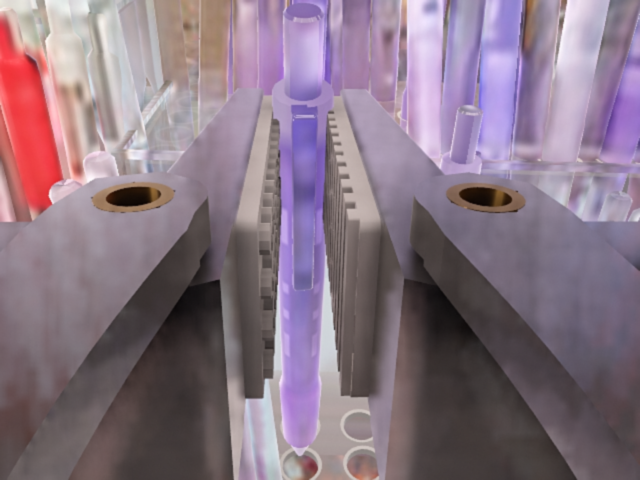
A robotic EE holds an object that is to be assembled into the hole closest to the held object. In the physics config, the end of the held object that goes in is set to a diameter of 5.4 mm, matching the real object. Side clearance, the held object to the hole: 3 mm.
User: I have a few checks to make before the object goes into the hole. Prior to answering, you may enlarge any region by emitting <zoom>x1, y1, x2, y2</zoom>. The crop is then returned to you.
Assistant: <zoom>240, 350, 370, 480</zoom>
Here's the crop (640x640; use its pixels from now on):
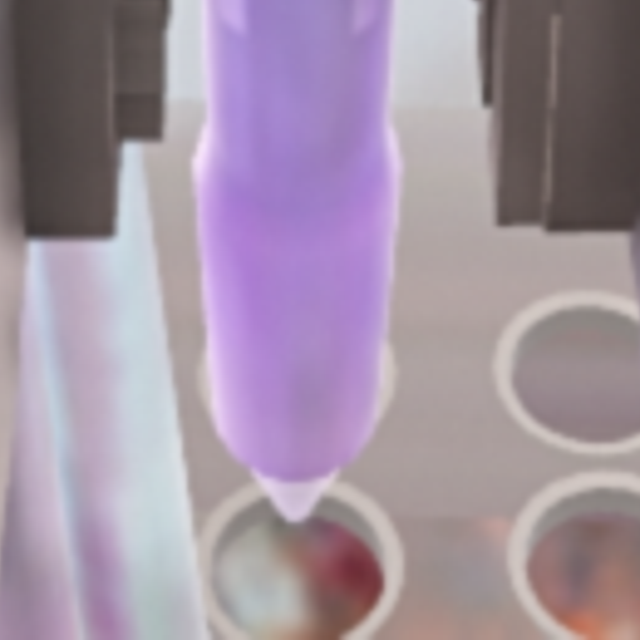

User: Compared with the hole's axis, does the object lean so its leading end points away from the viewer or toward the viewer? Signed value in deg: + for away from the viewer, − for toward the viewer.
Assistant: 11

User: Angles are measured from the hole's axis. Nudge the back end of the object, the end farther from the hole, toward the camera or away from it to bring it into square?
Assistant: Away from it

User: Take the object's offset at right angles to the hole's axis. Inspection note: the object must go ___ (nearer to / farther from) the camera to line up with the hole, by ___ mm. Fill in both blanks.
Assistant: Nearer to, 3 mm

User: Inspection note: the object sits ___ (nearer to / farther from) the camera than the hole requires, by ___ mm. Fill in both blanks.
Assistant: Farther from, 3 mm
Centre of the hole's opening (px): [298, 564]
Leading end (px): [294, 513]
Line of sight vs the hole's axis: 34°
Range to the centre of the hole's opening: 19.8 cm
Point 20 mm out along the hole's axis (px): [299, 366]
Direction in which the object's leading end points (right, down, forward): [-0.03, 0.70, 0.71]
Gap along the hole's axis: 1 mm
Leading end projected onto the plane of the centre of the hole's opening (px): [294, 522]
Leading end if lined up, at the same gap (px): [298, 555]
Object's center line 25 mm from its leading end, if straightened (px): [296, 260]
